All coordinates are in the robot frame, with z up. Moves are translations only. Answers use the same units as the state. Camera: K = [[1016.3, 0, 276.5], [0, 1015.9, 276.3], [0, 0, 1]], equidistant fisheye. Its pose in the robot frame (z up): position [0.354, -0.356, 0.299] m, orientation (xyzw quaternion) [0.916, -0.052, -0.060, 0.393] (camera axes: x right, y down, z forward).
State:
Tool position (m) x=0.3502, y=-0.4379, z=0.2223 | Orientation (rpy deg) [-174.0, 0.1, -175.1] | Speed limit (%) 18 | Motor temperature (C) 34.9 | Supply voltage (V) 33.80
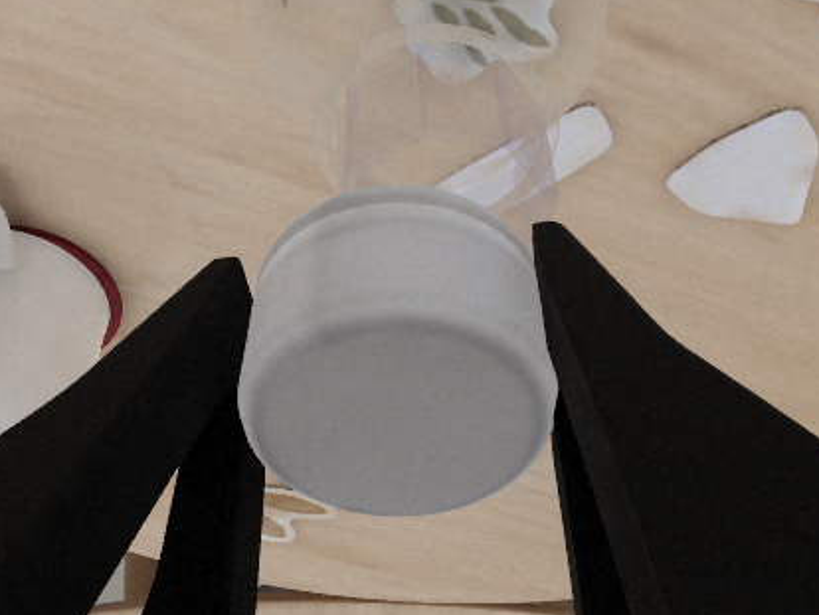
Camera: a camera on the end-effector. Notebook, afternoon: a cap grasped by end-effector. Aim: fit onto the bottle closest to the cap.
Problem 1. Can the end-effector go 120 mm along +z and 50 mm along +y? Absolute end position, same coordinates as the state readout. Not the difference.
x=0.3502, y=-0.3879, z=0.3423
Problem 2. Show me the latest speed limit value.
18%
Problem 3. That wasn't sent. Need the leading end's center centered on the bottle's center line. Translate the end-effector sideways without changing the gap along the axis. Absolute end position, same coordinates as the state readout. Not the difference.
x=0.3560, y=-0.4342, z=0.2223
